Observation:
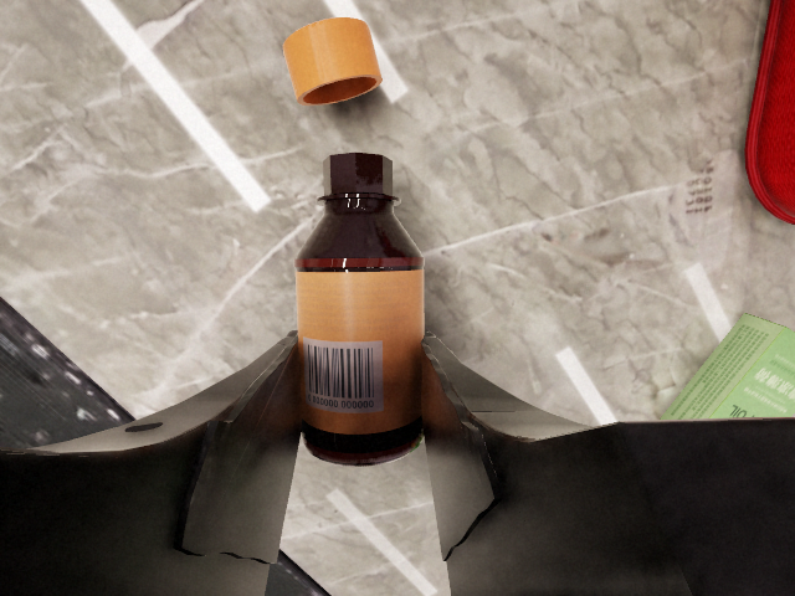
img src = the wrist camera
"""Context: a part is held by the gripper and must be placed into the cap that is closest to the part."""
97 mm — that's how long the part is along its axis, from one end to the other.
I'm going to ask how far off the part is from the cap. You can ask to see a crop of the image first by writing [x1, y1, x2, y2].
[150, 10, 620, 480]
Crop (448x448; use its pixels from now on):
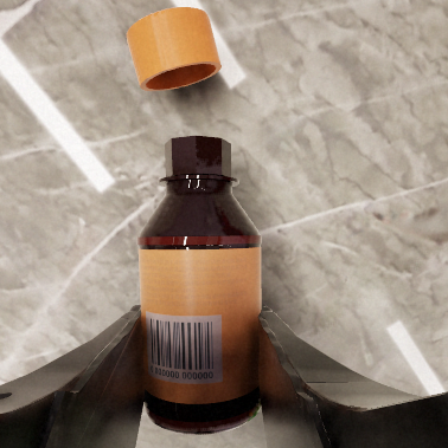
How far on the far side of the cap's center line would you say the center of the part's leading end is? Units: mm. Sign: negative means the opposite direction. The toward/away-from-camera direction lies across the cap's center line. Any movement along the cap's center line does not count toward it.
-1.7
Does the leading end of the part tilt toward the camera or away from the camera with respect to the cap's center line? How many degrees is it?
Away, 10.1°
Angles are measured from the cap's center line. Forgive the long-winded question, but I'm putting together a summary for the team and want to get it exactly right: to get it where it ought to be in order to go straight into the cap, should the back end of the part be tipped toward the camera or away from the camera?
Away
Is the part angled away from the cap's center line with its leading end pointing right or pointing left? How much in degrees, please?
Right, 14.1°
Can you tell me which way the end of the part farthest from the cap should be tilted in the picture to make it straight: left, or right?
Right
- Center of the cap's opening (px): (181, 77)
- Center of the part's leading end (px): (197, 143)
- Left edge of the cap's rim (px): (145, 86)
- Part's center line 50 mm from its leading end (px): (201, 284)
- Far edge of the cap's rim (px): (183, 85)
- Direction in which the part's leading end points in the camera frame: [-0.01, -0.99, -0.11]
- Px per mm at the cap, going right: 3.0
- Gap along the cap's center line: 21.7 mm
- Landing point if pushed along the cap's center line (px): (180, 76)
